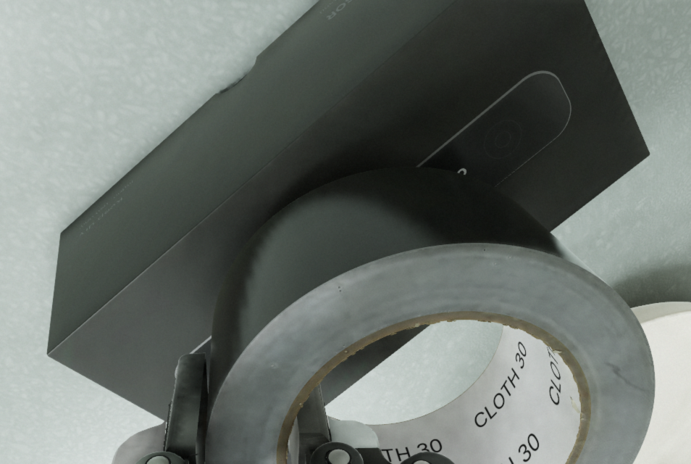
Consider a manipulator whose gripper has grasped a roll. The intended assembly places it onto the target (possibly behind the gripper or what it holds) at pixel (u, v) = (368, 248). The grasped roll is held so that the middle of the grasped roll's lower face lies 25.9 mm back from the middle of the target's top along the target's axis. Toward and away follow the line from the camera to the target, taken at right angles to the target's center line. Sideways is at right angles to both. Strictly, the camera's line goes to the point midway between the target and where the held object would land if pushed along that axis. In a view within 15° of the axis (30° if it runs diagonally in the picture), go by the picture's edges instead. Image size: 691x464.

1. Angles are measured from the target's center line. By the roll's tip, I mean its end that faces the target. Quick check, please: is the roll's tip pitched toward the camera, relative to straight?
No

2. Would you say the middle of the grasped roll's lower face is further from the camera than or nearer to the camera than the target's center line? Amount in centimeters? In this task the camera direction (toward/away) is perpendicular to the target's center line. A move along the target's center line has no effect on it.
further, 1.48 cm

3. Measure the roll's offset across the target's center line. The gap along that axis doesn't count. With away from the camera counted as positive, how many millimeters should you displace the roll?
-14.8 mm

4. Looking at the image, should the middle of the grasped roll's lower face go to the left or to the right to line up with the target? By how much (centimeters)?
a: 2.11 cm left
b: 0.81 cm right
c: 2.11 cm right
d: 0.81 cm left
b

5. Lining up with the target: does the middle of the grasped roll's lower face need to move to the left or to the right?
right
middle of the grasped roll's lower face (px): [391, 334]
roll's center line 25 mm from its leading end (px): [410, 383]
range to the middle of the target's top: 21.6 cm
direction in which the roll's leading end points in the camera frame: [-0.13, -0.43, 0.90]
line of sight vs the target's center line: 40°
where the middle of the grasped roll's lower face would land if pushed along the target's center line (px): [364, 287]
